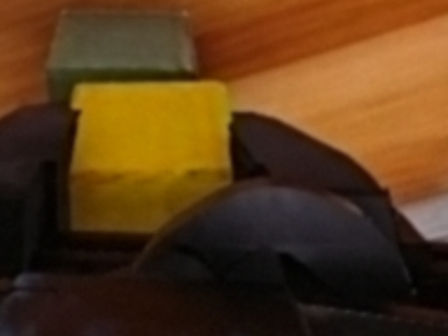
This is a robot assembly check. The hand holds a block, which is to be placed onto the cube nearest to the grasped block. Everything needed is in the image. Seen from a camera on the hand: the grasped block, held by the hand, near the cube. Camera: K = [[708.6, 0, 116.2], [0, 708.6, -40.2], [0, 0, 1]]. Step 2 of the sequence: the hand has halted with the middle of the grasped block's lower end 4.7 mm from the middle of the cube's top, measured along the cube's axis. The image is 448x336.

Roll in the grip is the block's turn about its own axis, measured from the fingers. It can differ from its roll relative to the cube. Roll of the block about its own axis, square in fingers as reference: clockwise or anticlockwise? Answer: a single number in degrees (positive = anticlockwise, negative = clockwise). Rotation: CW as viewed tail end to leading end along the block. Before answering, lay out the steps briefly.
Across its leading end, its midline runs from (78, 145) to (225, 142)
Square in the fingers, that would run from (78, 142) to (224, 145)
So it's rolled about 2° anticlockwise
Answer: 2

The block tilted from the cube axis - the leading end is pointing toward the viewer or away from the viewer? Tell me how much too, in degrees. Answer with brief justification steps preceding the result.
Leading end at (151, 143)
20 mm back along its center line: (151, 212)
If it were straight, that would be at (153, 211)
The difference has a component of 1.7 px away from the viewer
At about 4.82 px/mm, that's 1.7 / 4.82 = 0.4 mm
Its tail end leans asin(0.4 / 20) = 1° that way, so its leading end points toward the viewer
Answer: toward, 1°
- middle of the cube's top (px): (121, 131)
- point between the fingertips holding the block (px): (150, 174)
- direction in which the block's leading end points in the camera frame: [0.04, -0.35, 0.94]
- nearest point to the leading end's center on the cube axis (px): (121, 144)
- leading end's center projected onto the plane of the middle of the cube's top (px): (151, 130)
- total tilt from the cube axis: 1°
